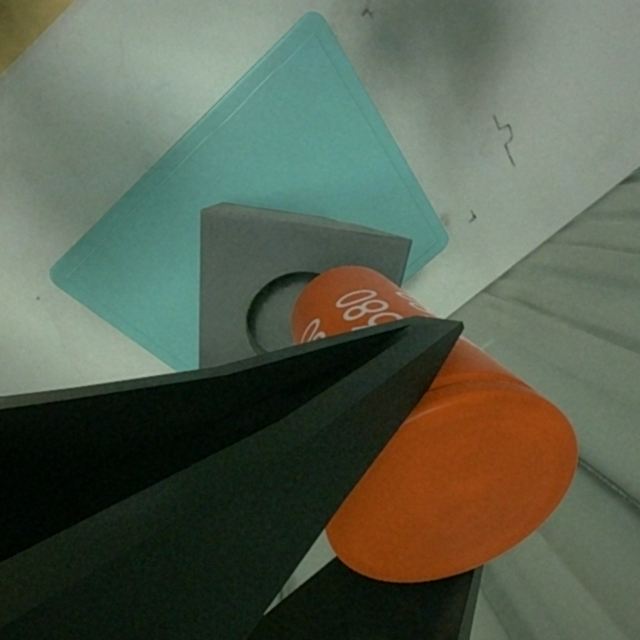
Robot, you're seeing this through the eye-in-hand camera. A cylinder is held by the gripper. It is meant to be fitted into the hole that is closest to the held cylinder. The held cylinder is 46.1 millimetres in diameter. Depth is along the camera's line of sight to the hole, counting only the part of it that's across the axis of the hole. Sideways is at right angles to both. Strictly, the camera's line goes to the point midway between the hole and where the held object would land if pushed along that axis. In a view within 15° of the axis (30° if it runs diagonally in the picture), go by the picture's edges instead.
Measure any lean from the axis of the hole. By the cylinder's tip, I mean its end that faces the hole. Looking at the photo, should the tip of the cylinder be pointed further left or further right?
It should be pointed further left.
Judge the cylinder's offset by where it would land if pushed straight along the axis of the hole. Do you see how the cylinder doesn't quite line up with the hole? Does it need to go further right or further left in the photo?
It needs to go further left.
